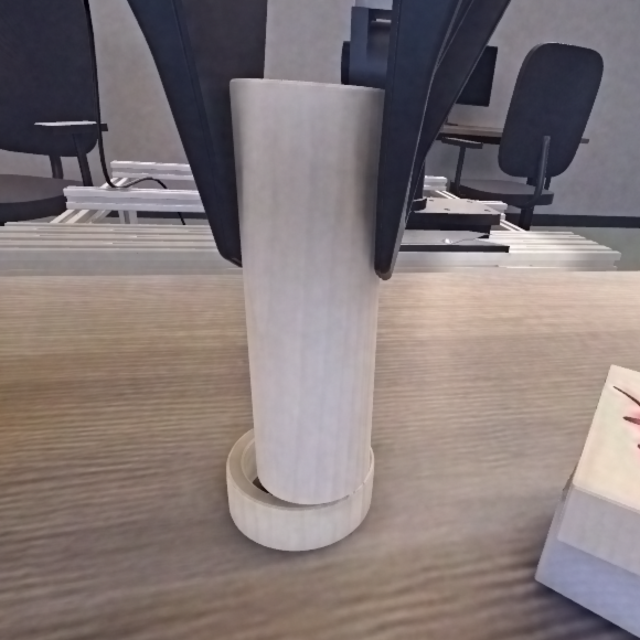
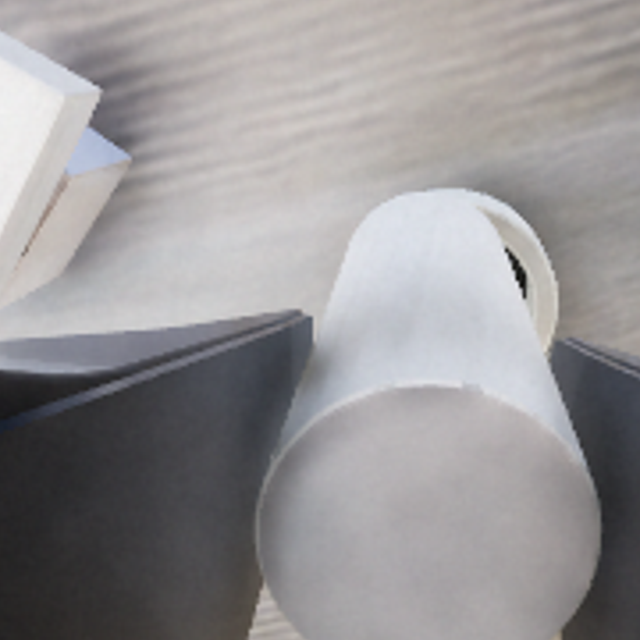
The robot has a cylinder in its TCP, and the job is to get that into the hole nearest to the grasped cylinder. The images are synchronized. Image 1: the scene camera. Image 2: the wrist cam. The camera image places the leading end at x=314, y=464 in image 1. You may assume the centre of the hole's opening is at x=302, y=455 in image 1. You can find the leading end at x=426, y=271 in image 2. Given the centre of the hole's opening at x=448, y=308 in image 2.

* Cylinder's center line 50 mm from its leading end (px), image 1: x=313, y=290
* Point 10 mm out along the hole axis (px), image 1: x=302, y=427
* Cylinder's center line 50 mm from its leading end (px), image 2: x=425, y=370
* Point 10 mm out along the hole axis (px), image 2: x=448, y=324
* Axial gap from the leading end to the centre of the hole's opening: 4 mm
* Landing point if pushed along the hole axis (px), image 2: x=426, y=266
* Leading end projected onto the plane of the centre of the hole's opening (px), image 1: x=313, y=476

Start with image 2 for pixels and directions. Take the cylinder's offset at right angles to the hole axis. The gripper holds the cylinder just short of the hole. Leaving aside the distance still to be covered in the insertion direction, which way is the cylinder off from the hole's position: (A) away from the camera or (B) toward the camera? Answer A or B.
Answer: B

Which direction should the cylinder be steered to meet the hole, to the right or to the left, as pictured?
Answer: It should be steered to the right.

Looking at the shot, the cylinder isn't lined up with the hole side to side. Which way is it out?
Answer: Left

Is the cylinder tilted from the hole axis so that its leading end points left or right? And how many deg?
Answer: Left, 1°

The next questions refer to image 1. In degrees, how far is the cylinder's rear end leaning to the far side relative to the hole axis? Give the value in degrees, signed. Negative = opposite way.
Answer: 1

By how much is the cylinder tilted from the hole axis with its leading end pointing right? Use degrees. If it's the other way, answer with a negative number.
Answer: 1
